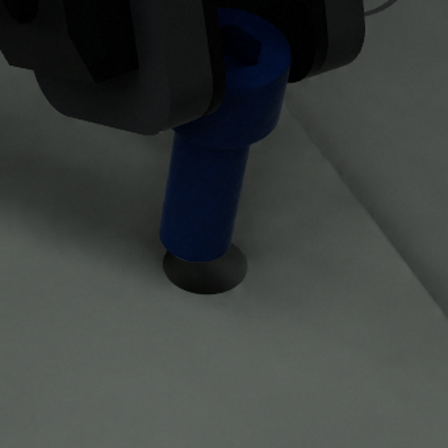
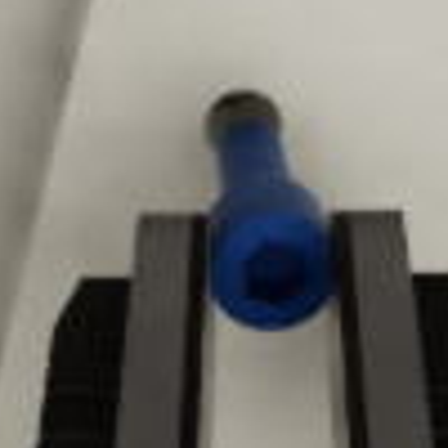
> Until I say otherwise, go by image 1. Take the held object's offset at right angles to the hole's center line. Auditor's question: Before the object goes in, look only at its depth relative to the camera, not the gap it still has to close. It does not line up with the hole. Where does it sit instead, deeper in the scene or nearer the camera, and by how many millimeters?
Deeper in the scene, 1 mm

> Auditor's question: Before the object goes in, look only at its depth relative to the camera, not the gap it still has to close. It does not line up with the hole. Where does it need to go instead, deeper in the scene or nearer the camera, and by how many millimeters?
Nearer the camera, 1 mm

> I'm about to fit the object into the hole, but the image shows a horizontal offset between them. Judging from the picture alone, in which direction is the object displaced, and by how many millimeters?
Left, 1 mm.

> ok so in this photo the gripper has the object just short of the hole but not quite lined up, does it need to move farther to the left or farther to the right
farther to the right

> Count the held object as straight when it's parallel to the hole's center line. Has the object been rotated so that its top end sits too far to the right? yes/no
yes

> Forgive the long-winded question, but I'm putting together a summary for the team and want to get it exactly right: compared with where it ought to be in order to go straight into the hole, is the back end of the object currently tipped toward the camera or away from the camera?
Toward
